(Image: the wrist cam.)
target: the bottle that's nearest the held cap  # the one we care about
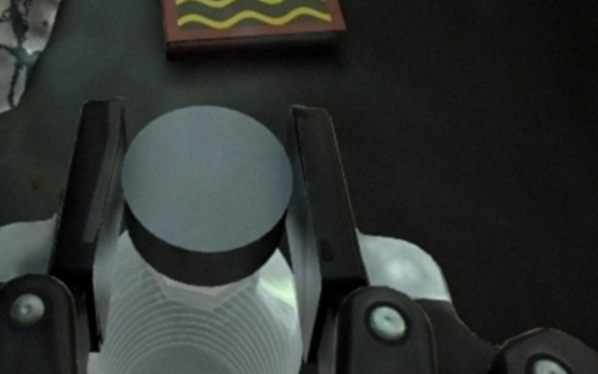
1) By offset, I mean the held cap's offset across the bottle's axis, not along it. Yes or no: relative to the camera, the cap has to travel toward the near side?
No
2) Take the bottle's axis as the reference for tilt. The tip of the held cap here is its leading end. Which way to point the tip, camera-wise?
Away from the camera.
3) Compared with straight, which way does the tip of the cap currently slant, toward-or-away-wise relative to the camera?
Toward the camera
